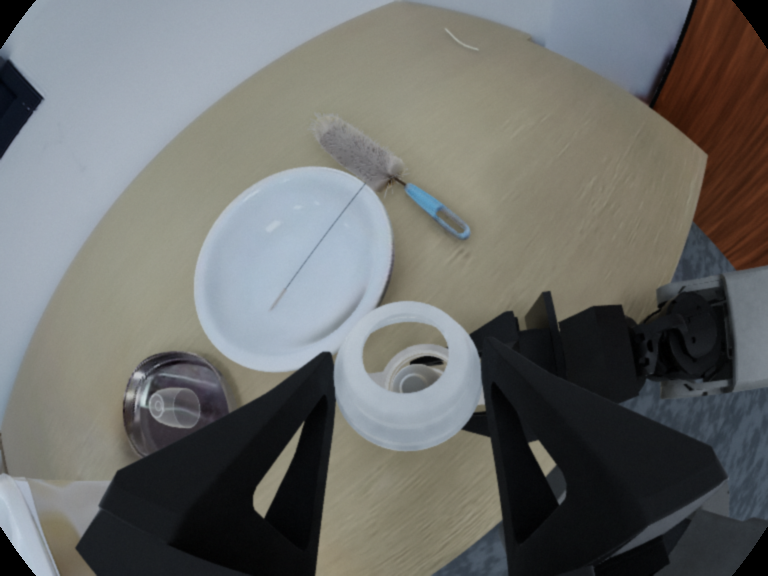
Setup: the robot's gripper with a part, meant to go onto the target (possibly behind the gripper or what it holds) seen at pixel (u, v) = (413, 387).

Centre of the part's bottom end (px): (407, 378)
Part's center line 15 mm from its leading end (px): (406, 362)
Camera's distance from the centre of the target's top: 13.1 cm
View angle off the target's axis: 5 deg
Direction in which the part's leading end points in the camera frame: [0.10, 0.59, 0.80]
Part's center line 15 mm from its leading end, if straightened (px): (403, 375)
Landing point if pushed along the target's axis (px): (412, 381)
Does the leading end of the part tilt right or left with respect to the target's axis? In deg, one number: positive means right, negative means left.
-4
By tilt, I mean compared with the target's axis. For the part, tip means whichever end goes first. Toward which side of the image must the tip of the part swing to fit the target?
Right
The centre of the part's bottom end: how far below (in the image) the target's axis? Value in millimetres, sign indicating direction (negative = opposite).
-2
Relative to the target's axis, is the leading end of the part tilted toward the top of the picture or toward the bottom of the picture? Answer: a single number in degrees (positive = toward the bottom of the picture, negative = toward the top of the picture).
16
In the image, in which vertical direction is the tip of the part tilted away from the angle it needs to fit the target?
Down
